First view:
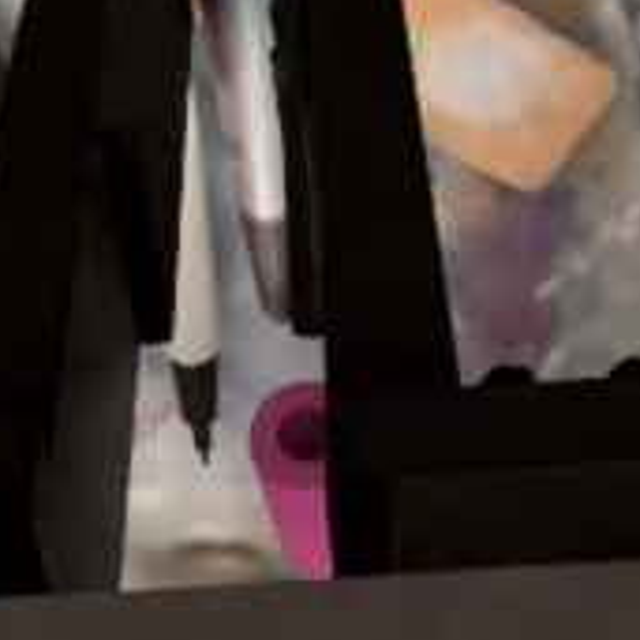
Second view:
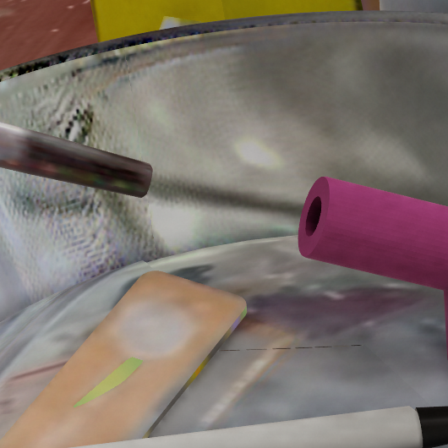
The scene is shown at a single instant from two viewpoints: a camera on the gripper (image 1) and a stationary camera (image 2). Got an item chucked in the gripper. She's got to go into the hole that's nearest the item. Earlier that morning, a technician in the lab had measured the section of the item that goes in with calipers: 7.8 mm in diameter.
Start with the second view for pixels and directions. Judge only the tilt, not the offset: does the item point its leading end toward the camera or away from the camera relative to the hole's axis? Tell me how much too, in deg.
Toward, 3°
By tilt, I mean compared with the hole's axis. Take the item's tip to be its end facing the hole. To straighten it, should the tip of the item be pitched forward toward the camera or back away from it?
The tip should be pitched back away from the camera.
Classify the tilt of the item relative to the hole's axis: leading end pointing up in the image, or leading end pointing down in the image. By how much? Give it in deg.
0°
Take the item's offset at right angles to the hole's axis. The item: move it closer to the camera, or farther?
Closer
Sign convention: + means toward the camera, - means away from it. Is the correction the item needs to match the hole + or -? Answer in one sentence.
The correction is +.
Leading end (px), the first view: [287, 303]
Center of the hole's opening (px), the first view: [305, 433]
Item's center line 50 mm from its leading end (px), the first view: [254, 73]
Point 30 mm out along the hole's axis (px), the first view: [278, 333]
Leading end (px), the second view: [148, 181]
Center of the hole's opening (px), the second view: [313, 216]
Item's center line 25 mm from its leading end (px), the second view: [28, 151]
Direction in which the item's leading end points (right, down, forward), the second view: [0.97, 0.23, 0.11]
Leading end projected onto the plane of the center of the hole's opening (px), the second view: [308, 220]
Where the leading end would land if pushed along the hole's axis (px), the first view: [317, 421]
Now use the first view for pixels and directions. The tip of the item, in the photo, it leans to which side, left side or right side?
left
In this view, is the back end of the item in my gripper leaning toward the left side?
No
